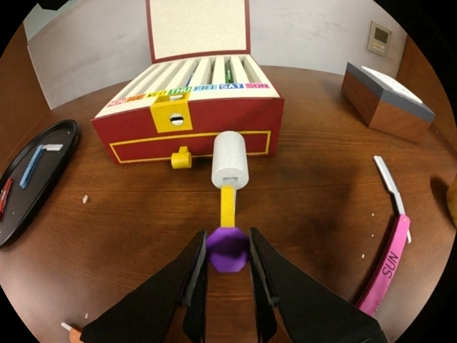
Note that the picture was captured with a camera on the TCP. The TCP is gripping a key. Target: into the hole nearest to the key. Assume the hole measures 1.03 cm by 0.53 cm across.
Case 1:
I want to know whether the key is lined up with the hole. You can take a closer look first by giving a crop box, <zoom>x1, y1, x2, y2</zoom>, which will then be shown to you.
<zoom>180, 150, 280, 250</zoom>
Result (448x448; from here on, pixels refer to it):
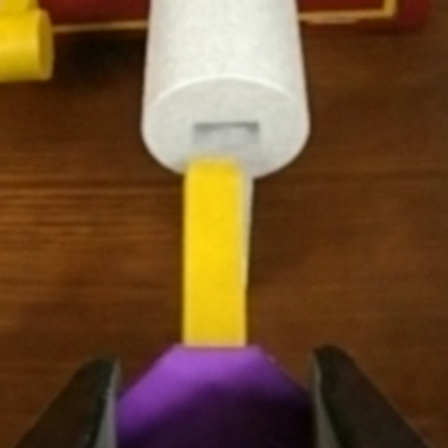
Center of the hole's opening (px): (225, 133)
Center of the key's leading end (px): (212, 160)
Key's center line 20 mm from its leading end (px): (213, 295)
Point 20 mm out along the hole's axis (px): (227, 250)
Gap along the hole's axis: 4.9 mm
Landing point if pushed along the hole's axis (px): (212, 133)
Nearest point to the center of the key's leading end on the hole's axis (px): (226, 160)
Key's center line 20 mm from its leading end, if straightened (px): (213, 283)

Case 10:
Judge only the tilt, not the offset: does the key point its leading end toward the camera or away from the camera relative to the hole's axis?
Toward

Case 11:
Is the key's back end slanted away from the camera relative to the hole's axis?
Yes

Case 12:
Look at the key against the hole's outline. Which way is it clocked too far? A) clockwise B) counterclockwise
A

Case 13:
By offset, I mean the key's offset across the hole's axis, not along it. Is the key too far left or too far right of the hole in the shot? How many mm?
Left, 1.9 mm

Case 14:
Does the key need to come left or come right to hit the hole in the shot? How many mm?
Right, 1.9 mm

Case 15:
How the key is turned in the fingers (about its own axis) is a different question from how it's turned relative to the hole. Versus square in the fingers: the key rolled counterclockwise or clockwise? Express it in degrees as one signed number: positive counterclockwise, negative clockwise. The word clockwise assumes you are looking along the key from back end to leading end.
-7
